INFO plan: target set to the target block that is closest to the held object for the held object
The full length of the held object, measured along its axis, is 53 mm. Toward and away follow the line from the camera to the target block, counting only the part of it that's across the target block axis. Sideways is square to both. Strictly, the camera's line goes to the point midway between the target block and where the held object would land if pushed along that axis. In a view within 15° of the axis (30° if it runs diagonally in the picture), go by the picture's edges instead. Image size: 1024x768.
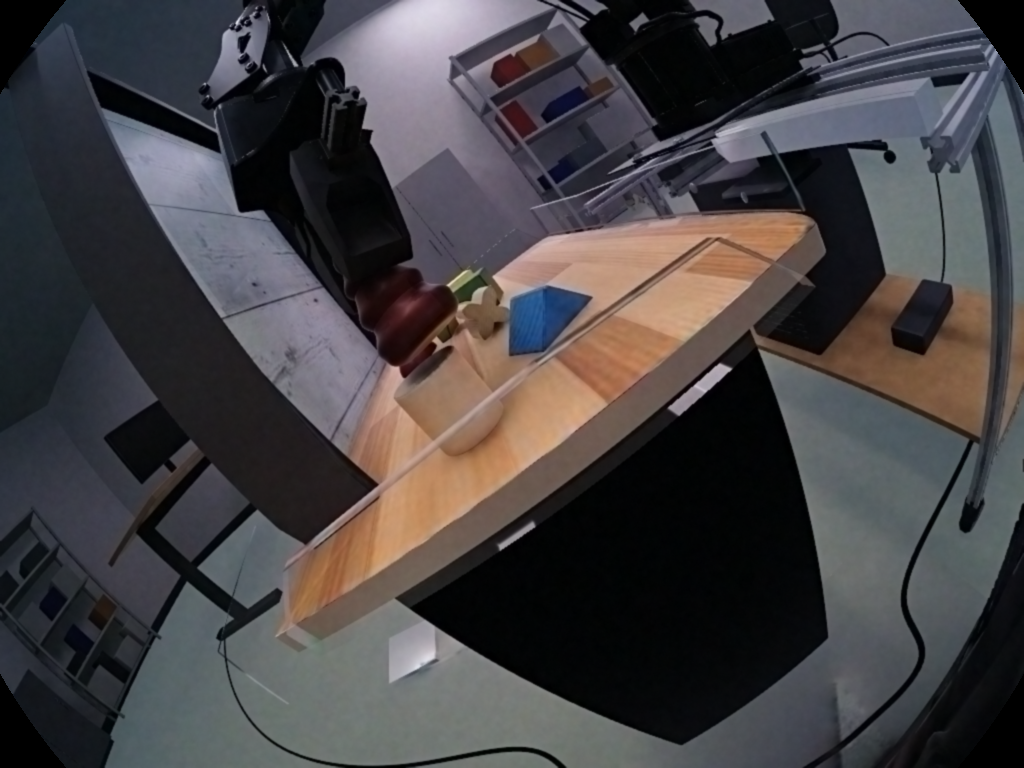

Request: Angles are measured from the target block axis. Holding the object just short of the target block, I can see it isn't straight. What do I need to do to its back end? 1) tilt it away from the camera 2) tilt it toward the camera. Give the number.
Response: 2
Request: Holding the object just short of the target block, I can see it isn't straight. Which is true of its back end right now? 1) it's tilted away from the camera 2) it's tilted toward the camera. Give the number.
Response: 1
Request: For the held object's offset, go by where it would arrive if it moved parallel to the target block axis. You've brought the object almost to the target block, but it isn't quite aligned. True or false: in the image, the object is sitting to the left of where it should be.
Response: False
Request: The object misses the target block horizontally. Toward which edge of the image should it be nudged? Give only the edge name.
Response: left
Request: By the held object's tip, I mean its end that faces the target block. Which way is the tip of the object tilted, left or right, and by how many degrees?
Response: Right, 5 degrees
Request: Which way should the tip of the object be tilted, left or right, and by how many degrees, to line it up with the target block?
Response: Left, 5 degrees
